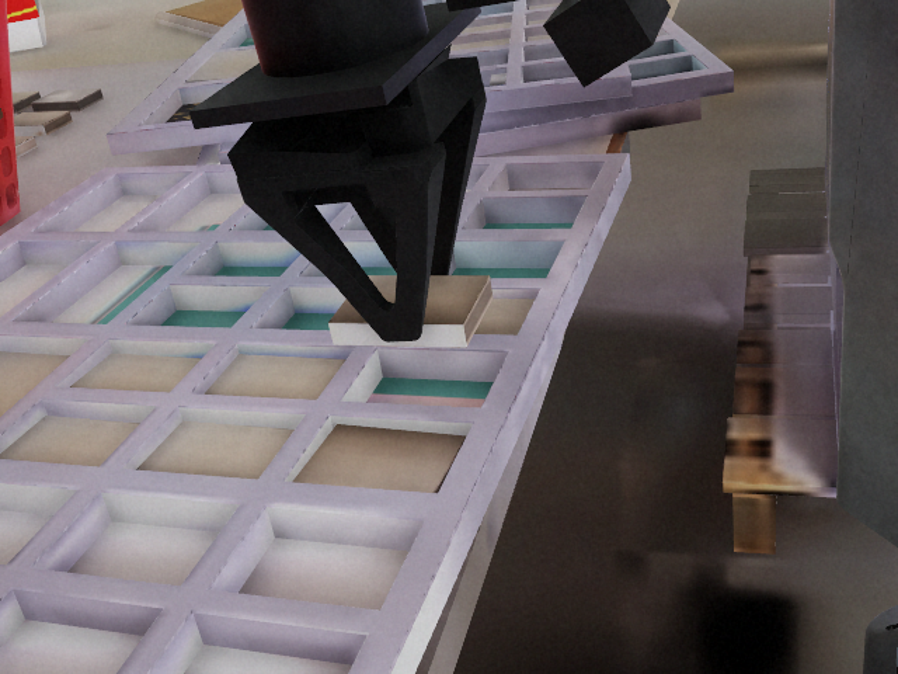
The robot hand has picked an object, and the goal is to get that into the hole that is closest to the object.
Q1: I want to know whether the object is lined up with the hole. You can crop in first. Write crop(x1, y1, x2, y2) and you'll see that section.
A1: crop(240, 160, 570, 490)
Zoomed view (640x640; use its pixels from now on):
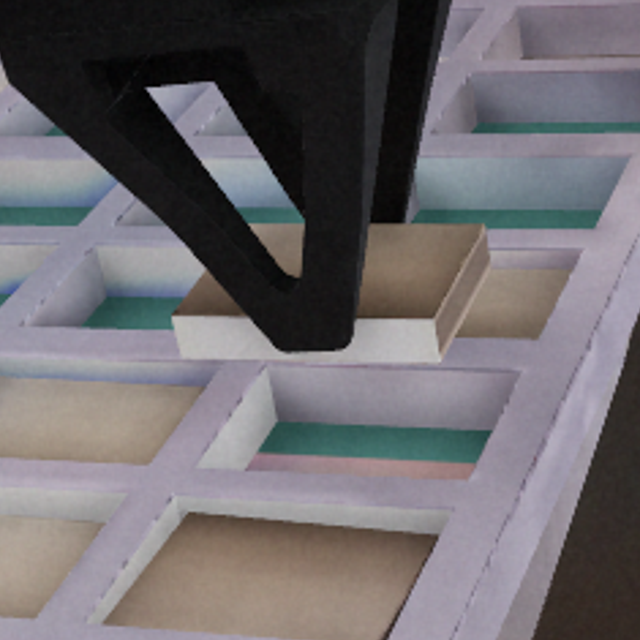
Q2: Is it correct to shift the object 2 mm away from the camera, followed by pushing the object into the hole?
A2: No. That move goes the wrong way. Move the object 2 mm toward the camera. Then push it straight in.
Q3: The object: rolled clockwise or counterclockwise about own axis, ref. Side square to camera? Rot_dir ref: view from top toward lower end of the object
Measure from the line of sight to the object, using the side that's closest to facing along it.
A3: clockwise
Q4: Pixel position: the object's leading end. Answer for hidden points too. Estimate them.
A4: [338, 313]
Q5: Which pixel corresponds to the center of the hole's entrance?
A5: [360, 418]
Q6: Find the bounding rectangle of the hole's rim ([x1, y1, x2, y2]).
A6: [192, 363, 523, 481]
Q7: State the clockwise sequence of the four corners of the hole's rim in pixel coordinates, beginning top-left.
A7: [265, 363], [523, 372], [467, 481], [192, 466]
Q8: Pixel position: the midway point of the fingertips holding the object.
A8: [341, 299]
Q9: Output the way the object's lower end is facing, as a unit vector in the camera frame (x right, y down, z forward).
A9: [0.15, 0.86, 0.48]
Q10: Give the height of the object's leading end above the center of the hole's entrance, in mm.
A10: 23
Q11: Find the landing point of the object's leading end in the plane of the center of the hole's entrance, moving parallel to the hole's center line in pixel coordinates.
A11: [356, 414]
